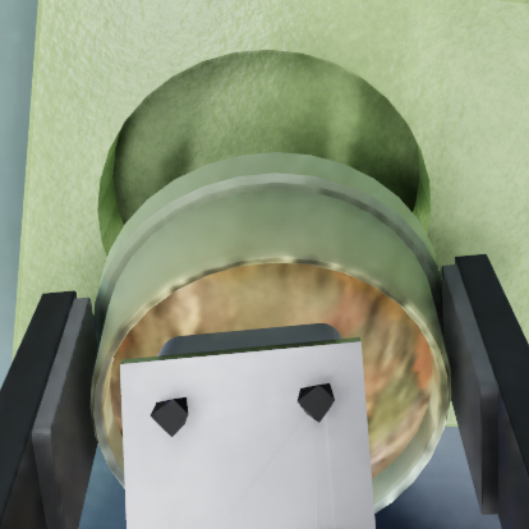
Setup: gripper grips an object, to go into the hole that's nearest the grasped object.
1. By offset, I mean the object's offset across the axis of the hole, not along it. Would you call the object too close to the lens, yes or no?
No
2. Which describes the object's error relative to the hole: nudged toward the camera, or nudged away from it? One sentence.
It's nudged away from the camera.
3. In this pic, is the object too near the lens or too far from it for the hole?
Too far
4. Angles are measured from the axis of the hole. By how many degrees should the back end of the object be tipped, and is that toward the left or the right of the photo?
1.7°, toward the left.
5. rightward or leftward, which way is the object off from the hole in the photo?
rightward
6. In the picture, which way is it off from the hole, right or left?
right
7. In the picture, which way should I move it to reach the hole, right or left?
left
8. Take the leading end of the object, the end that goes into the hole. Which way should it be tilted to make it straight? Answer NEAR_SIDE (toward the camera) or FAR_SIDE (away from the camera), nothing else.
FAR_SIDE
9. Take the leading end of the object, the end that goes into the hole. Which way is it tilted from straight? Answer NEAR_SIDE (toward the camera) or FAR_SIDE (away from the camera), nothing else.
NEAR_SIDE
